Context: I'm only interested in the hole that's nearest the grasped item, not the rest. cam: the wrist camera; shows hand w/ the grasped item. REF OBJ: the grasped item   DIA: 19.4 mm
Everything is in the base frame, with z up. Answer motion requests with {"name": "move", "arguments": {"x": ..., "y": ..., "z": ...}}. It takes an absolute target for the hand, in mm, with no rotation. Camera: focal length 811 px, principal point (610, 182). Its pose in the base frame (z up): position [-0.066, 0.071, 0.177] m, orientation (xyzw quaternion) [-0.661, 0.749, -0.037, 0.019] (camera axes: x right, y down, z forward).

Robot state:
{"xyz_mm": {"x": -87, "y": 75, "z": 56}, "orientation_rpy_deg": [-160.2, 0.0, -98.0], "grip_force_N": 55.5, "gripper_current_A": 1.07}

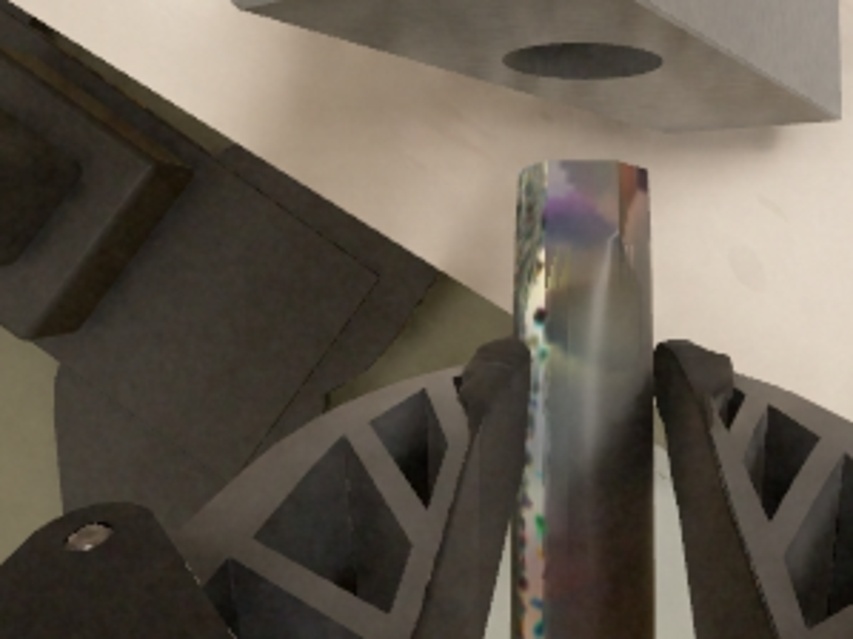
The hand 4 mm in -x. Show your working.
Now at {"x": -87, "y": 75, "z": 56}
Move by {"x": -4, "y": 0, "z": 0}
x: -87 - 4 = -91
y: 75 + 0 = 75
z: 56 + 0 = 56
Answer: {"name": "move", "arguments": {"x": -91, "y": 75, "z": 56}}
